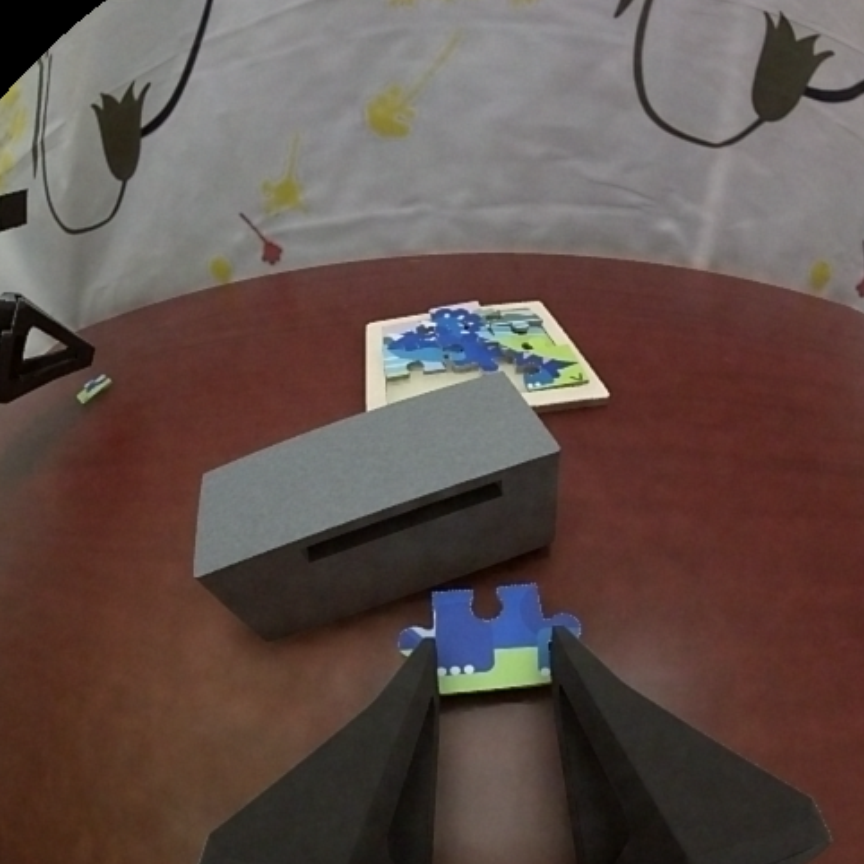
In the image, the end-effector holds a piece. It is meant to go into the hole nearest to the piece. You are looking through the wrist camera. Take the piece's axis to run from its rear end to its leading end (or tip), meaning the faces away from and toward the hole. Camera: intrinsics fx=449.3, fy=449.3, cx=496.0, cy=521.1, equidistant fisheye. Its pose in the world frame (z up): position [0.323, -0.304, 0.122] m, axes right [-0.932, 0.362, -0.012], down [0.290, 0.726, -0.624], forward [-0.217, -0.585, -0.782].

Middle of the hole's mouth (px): (402, 521)
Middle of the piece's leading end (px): (484, 590)
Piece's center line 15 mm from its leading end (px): (490, 639)
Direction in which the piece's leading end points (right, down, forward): [-0.13, -0.79, 0.60]
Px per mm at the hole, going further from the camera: 2.6
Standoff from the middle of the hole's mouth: 11.3 mm
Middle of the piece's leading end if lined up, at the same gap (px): (414, 557)
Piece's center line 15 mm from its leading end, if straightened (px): (504, 635)
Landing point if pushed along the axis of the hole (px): (471, 559)
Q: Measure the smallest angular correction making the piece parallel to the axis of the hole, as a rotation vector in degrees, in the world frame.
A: [1, 0, 14]
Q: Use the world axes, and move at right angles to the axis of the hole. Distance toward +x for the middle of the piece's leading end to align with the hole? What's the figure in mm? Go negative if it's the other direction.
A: +16.4
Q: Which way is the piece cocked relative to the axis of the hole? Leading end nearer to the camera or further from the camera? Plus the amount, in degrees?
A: 0°
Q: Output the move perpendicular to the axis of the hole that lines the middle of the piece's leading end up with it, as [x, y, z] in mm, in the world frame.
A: [16.4, 0.0, 25.5]
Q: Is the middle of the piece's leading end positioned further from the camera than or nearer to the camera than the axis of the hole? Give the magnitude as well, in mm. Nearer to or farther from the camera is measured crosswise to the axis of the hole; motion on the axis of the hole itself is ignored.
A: 27.1 mm further
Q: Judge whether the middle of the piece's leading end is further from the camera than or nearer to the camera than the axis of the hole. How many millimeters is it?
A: 27.1 mm further
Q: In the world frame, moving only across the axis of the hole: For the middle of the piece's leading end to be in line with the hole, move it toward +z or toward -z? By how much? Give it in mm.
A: 25.5 mm +z
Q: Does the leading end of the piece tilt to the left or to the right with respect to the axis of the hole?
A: Right
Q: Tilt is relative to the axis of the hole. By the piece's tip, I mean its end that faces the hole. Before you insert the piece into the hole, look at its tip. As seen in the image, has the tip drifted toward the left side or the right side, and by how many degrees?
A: The right side, 14 degrees
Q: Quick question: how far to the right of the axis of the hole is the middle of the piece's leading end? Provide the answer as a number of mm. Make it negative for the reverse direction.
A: +13.7
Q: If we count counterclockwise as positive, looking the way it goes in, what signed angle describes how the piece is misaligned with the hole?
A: -6°
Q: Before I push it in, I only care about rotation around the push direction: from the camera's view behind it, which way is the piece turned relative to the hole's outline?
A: Clockwise
